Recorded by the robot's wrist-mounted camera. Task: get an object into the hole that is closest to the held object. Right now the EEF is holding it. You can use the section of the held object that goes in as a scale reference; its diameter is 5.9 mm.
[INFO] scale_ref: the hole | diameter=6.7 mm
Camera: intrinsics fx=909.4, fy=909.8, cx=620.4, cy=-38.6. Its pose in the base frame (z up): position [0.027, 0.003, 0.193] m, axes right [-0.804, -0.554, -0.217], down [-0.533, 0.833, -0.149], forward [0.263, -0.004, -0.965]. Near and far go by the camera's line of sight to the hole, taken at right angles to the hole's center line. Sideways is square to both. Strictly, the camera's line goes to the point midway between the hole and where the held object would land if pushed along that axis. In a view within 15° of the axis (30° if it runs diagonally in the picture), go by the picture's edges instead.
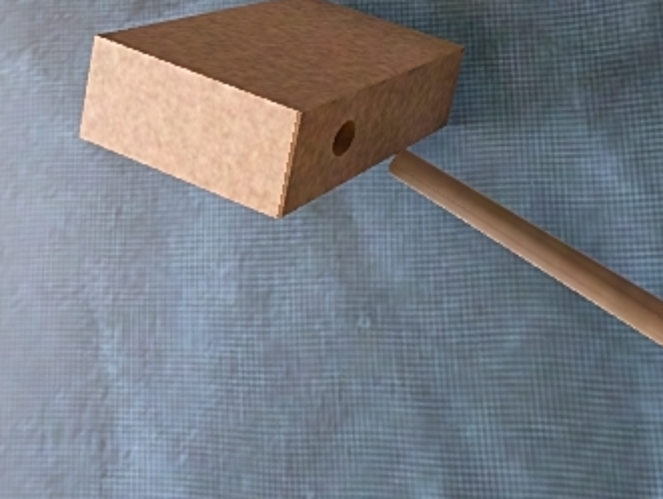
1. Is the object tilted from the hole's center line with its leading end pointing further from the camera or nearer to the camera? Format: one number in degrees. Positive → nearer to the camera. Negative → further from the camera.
9
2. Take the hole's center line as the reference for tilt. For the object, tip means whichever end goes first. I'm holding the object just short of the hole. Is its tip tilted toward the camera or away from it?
Toward the camera.
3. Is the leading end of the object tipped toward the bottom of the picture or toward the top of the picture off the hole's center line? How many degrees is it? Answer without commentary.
Up, 10°
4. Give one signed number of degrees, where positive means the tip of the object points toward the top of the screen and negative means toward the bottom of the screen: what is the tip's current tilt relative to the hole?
10
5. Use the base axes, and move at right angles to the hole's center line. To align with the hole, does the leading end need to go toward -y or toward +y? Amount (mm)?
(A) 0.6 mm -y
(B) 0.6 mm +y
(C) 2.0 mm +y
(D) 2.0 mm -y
D
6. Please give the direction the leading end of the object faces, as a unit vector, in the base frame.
[0.99, 0.08, 0.12]
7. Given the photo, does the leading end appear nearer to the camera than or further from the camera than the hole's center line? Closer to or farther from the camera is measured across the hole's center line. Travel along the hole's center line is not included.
Further
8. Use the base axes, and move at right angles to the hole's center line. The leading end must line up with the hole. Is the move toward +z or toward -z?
+z
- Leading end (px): (395, 159)
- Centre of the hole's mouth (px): (344, 138)
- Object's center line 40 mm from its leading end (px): (584, 275)
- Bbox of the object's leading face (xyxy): [386, 147, 403, 172]
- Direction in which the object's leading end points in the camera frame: [-0.87, -0.48, 0.15]
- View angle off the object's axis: 76°
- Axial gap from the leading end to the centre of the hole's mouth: 6.7 mm
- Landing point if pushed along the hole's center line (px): (363, 147)
